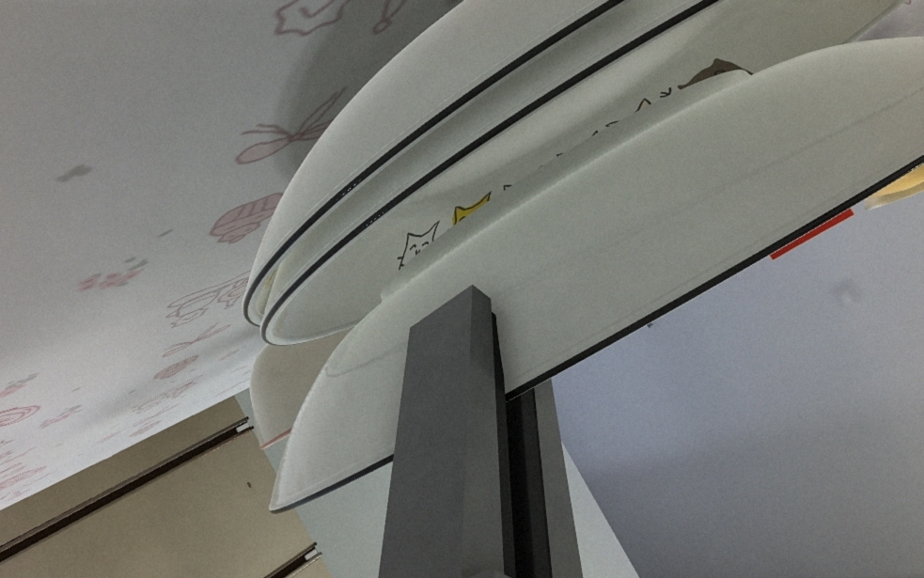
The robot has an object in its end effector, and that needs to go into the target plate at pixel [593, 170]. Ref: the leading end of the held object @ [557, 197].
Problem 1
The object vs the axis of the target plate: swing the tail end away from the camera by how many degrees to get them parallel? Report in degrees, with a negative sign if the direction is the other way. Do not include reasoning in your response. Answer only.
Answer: 0
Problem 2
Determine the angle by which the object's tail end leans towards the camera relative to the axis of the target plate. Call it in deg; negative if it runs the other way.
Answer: 0
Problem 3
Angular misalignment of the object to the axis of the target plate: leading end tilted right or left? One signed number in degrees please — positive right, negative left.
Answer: -1
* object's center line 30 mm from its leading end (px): [615, 294]
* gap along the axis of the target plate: 3.0 mm
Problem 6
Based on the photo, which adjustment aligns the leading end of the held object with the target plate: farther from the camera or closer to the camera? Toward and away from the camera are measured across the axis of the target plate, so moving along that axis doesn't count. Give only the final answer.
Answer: farther
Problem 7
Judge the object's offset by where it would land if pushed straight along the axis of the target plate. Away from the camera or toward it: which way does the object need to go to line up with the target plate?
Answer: away
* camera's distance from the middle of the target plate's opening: 21.6 cm
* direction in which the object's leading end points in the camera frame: [-0.50, -0.86, 0.09]
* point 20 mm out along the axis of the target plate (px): [629, 232]
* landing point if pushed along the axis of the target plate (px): [552, 188]
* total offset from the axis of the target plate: 17.9 mm
